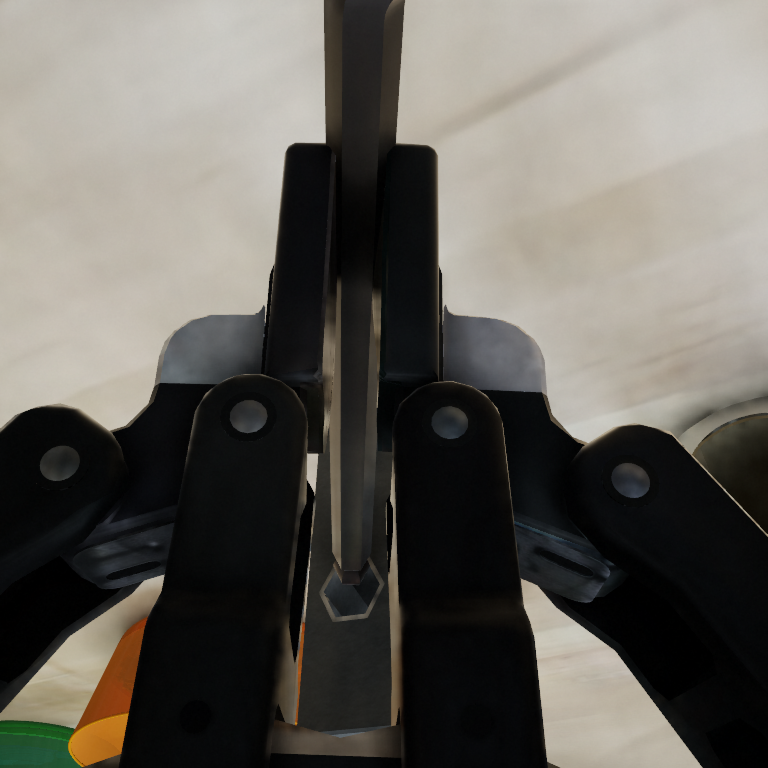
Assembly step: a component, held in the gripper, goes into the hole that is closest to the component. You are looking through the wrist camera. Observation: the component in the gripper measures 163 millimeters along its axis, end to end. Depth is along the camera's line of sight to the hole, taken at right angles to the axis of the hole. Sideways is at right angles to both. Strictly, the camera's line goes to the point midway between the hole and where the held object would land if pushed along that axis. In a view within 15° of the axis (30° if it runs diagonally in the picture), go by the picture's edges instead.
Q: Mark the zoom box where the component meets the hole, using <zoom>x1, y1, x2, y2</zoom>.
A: <zoom>260, 480, 430, 650</zoom>
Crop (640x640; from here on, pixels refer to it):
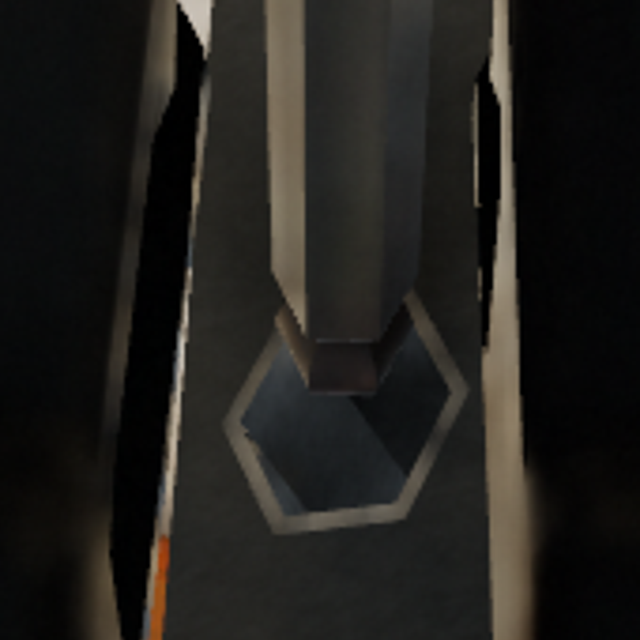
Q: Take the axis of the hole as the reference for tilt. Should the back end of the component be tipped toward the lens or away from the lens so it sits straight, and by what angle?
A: Away from the lens, 13°
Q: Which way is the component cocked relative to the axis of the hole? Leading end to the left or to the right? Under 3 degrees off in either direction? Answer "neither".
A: left
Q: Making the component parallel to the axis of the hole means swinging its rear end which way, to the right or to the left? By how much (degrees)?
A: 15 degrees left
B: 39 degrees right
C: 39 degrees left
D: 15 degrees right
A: A
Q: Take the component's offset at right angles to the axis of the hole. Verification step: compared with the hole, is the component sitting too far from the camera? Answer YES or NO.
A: YES
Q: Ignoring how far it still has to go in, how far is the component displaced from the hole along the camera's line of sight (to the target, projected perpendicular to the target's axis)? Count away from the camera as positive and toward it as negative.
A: +3 mm
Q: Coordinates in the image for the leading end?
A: (343, 350)
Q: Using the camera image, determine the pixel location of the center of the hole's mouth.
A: (344, 408)
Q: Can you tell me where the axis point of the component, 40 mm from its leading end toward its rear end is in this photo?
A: (354, 33)
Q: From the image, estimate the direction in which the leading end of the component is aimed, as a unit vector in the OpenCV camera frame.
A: [-0.04, 0.62, 0.79]
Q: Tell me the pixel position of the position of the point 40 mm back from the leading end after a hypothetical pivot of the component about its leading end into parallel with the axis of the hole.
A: (116, 22)
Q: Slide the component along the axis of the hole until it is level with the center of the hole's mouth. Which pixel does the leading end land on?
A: (350, 358)
